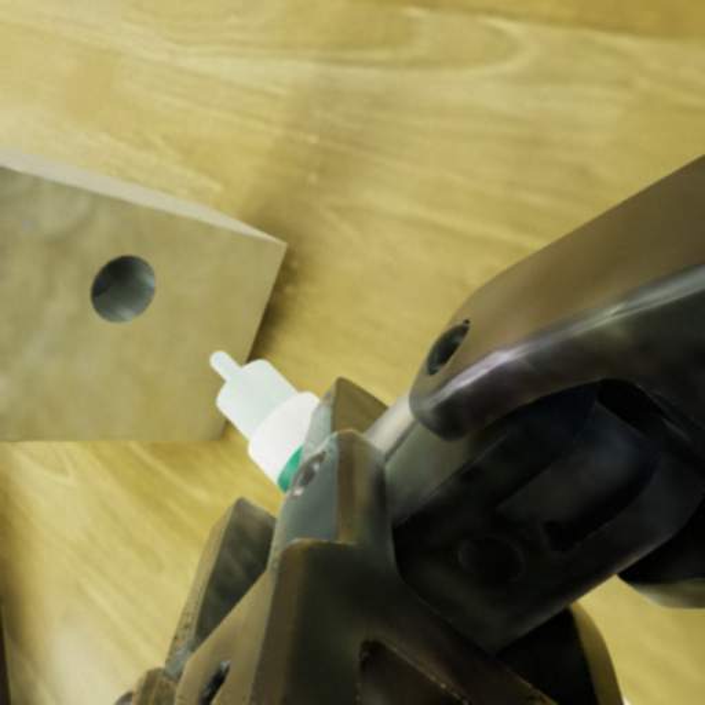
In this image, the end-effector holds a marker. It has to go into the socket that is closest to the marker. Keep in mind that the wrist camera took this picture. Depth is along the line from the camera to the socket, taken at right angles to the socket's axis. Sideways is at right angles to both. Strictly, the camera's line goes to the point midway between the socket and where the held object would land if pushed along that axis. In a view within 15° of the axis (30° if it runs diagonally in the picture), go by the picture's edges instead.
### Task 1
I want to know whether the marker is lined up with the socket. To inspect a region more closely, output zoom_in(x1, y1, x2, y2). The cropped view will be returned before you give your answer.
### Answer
zoom_in(20, 170, 380, 530)
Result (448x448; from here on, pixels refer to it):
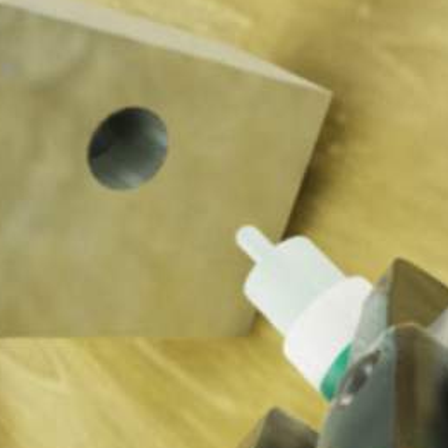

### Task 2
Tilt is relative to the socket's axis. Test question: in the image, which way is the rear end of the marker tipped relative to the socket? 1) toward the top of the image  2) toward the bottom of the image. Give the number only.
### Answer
2

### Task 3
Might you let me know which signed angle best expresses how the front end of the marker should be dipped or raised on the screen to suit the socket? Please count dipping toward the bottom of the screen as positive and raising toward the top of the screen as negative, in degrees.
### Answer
+10°

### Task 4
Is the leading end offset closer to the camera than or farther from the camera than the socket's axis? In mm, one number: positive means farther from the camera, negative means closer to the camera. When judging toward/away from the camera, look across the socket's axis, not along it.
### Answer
2

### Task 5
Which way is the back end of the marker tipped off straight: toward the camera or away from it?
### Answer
The back end is tipped away from the camera.

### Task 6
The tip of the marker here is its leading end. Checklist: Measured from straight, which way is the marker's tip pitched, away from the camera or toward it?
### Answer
The tip is pitched 18° toward the camera.

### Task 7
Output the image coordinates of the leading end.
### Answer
(240, 229)

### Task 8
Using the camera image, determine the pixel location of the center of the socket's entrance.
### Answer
(129, 149)

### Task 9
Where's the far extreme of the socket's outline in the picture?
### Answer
(159, 169)

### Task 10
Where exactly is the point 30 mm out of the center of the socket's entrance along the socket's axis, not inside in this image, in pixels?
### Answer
(242, 224)

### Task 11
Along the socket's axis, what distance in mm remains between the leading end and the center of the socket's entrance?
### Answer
28 mm

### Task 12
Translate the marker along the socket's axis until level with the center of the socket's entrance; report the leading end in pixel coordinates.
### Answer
(136, 159)

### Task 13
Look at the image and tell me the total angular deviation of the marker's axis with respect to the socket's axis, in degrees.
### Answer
21
